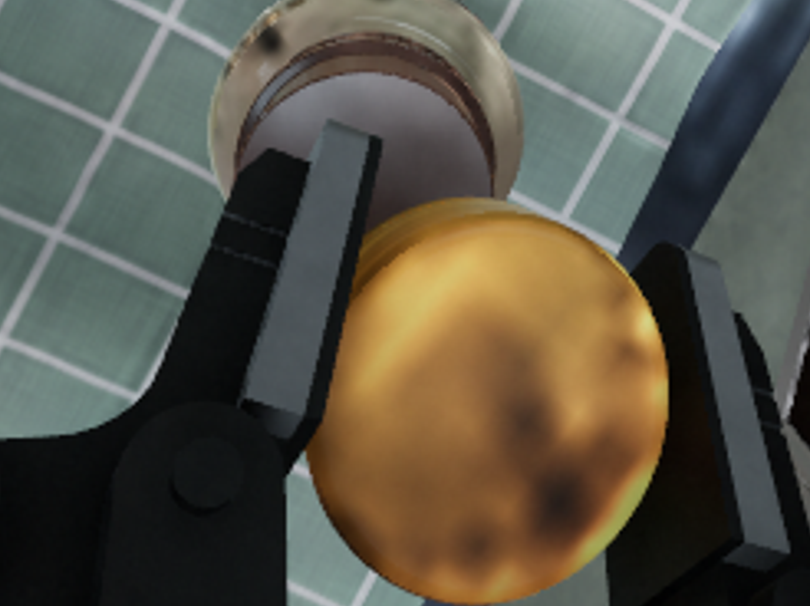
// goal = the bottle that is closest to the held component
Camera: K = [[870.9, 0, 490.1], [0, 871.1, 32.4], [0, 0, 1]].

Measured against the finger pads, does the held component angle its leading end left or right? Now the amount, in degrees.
0°
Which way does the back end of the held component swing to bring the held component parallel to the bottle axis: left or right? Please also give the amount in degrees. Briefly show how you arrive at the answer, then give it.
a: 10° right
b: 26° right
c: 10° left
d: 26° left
Leading end at [462, 364]
10 mm back along its center line: [484, 389]
If it were straight, that would be at [470, 409]
The difference has a component of 15.5 px right
At about 9.21 px/mm, that's 15.5 / 9.21 = 1.7 mm
Its back end leans asin(1.7 / 10) = 10° that way, so its leading end points left
Final answer: c
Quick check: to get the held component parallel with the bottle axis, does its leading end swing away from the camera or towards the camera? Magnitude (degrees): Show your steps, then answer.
Leading end at [462, 364]
10 mm back along its center line: [484, 389]
If it were straight, that would be at [470, 409]
The difference has a component of 16.9 px towards the camera
At about 8.7 px/mm, that's 16.9 / 8.7 = 1.9 mm
Its back end leans asin(1.9 / 10) = 11° that way, so its leading end points away from the camera
Final answer: towards, 11°
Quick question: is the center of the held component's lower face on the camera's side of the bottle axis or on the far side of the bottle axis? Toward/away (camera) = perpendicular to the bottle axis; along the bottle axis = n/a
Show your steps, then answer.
Leading end at [462, 364], bottle at [364, 199]
Gap along the axis ≈ 13.5 mm
Pushed straight on, it lands at [455, 315]
Its miss has a component of 123.1 px away from the camera
Scale that way ≈ 7.23 px/mm
Offset = 123.1 / 7.23 = 17.0 mm
Final answer: far side
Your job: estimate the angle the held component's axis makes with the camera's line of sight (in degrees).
20°
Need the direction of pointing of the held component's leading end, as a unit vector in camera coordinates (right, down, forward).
[-0.27, 0.09, 0.96]
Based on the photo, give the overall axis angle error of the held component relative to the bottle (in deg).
15°
